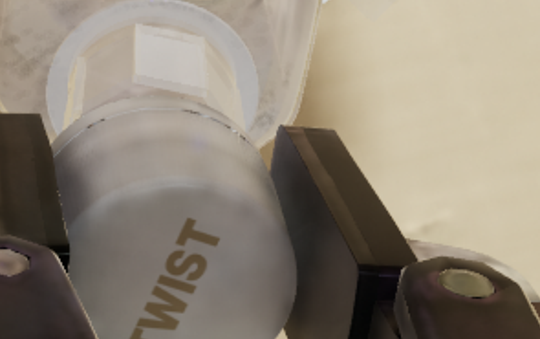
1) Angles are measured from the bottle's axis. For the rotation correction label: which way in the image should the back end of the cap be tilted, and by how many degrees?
Left, 8°

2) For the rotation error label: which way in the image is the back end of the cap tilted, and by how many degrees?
Right, 8°

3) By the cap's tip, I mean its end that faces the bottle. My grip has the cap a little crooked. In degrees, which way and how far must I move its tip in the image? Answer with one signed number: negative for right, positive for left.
-8°

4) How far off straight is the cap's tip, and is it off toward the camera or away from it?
2°, away from the camera

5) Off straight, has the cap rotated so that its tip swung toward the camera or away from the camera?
Away from the camera

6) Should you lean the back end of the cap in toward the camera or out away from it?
away
